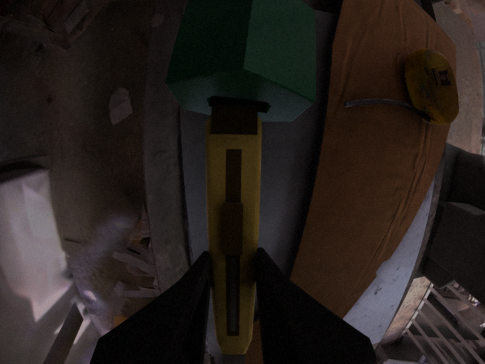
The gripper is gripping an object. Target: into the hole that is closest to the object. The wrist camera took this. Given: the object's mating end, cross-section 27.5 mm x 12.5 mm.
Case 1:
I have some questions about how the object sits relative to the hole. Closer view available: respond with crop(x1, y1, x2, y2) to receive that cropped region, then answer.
crop(110, 50, 360, 300)
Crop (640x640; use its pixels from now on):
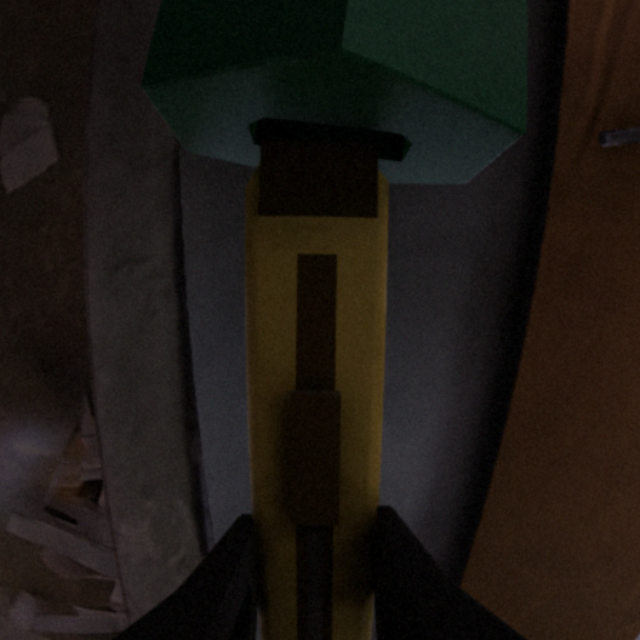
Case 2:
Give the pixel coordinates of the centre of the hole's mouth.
(329, 139)
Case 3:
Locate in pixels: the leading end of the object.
(318, 150)
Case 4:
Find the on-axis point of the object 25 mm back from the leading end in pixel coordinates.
(316, 275)
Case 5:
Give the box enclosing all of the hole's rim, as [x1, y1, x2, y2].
[248, 118, 411, 161]
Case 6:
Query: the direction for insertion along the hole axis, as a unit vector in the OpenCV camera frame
[0.11, -0.99, -0.03]
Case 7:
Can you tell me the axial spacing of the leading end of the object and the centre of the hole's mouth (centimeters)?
0.4 cm
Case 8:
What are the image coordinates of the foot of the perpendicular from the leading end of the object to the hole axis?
(327, 158)
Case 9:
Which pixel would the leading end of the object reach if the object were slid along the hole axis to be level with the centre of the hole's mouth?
(321, 131)
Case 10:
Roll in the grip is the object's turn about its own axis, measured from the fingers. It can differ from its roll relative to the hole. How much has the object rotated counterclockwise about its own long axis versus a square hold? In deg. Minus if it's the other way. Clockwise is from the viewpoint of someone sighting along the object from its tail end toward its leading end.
-1
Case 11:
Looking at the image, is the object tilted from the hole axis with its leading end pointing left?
Yes
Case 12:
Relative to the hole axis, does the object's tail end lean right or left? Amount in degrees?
Right, 6 degrees
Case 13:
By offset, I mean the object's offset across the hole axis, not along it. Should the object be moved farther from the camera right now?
Yes
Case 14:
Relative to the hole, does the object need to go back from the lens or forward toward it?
Back from the lens, 4 mm.
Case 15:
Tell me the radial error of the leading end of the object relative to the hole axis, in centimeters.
0.5 cm
